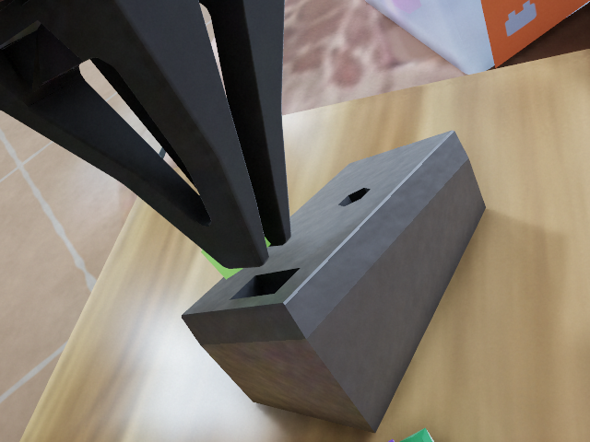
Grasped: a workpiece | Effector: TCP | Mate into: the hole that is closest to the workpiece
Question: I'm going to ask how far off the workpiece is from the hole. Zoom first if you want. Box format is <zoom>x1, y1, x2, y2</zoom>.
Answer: <zoom>190, 190, 330, 330</zoom>
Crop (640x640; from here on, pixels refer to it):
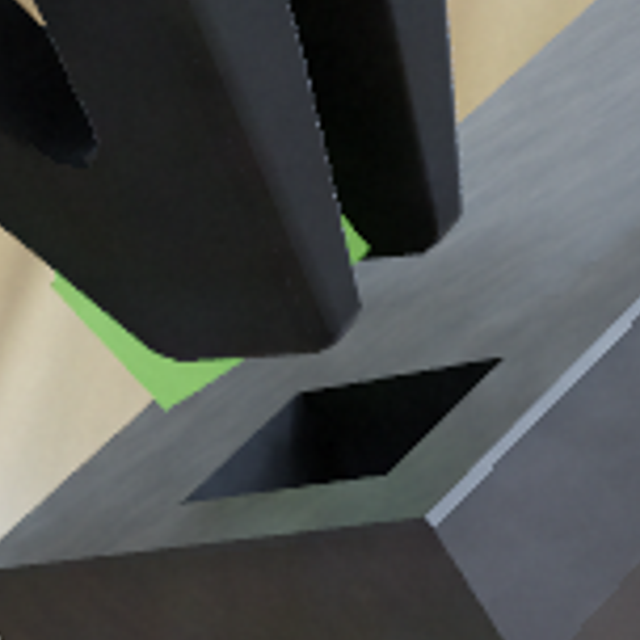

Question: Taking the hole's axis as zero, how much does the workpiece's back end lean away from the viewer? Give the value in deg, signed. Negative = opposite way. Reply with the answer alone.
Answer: 9

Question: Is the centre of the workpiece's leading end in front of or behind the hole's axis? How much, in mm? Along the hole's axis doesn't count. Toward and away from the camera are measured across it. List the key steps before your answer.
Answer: Leading end at (269, 326), hole at (339, 431)
Gap along the axis ≈ 6.8 mm
Pushed straight in, it lands at (331, 424)
Its miss has a component of 10.6 px away from the viewer
Scale that way ≈ 5.28 px/mm
Offset = 10.6 / 5.28 = 2.0 mm
=> behind, 2.0 mm

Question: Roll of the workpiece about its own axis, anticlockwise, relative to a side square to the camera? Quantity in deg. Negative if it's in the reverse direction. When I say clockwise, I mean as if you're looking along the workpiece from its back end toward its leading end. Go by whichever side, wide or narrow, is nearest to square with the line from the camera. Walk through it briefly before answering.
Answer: Across its leading end, its midline runs from (226, 370) to (311, 283)
Square to the camera, that would run from (216, 374) to (322, 278)
So it's rolled about 32° anticlockwise
=> 32

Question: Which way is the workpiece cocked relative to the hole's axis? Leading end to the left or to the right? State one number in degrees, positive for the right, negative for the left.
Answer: 10

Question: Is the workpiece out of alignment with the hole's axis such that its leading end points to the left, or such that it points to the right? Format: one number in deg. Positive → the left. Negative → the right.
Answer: -10
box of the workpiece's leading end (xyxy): [165, 238, 378, 410]
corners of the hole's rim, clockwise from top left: (179, 504), (297, 392), (506, 356), (386, 475)
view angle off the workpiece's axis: 84 degrees
